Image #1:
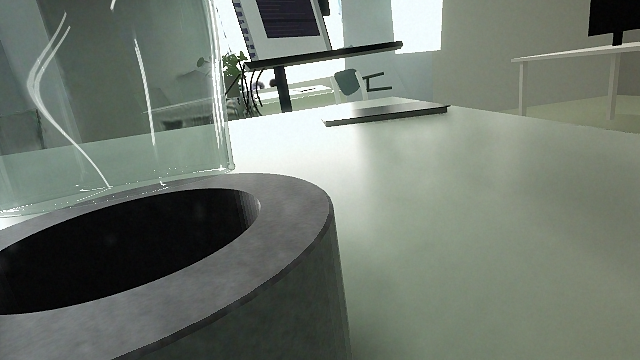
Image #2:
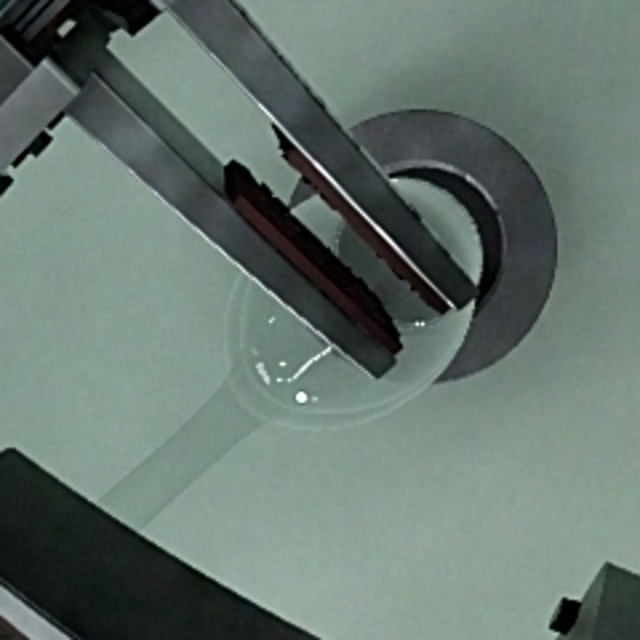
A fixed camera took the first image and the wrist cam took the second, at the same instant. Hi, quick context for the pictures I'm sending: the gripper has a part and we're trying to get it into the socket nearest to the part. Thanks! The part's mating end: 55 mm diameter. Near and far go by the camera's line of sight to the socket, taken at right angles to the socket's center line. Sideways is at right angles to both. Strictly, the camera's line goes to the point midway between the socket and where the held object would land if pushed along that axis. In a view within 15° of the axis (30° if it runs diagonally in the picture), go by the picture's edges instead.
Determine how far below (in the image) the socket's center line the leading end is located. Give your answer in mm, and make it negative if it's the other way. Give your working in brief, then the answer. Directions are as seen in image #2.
Leading end at (406, 254), socket at (417, 248)
Gap along the axis ≈ 8.0 mm
Pushed straight in, it lands at (408, 253)
Its miss has a component of 5.1 px toward the bottom of the picture
Scale that way ≈ 3.03 px/mm
Offset = 5.1 / 3.03 = 1.7 mm
=> +1.7

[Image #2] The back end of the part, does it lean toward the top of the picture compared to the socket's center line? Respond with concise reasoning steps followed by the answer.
Leading end at (406, 254)
50 mm back along its center line: (356, 299)
If it were straight, that would be at (390, 260)
The difference has a component of 39.9 px toward the bottom of the picture
At about 3.88 px/mm, that's 39.9 / 3.88 = 10.3 mm
Its back end leans asin(10.3 / 50) = 12° that way, so its leading end points toward the top of the picture
=> No

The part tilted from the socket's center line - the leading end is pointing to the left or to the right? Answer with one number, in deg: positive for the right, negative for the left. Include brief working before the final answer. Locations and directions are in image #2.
Leading end at (406, 254)
50 mm back along its center line: (356, 299)
If it were straight, that would be at (390, 260)
The difference has a component of 35.0 px to the left
At about 3.86 px/mm, that's 35.0 / 3.86 = 9.1 mm
Its back end leans asin(9.1 / 50) = 10° that way, so its leading end points to the right
=> +10

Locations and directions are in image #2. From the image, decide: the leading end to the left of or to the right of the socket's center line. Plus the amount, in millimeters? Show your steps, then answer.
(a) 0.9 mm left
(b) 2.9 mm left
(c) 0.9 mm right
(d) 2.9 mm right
Leading end at (406, 254), socket at (417, 248)
Gap along the axis ≈ 8.0 mm
Pushed straight in, it lands at (408, 253)
Its miss has a component of 8.9 px to the left
Scale that way ≈ 3.03 px/mm
Offset = 8.9 / 3.03 = 2.9 mm
=> b
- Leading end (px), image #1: (129, 192)
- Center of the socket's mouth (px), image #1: (132, 230)
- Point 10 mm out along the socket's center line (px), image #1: (119, 188)
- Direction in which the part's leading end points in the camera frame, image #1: [0.22, 0.98, 0.02]
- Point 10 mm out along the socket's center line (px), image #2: (415, 248)
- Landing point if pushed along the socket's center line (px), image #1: (139, 224)

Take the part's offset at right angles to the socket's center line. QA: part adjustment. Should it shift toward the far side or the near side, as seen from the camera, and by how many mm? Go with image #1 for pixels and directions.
Near side, 2.9 mm

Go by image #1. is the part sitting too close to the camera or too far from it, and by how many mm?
too far from the camera, 2.9 mm
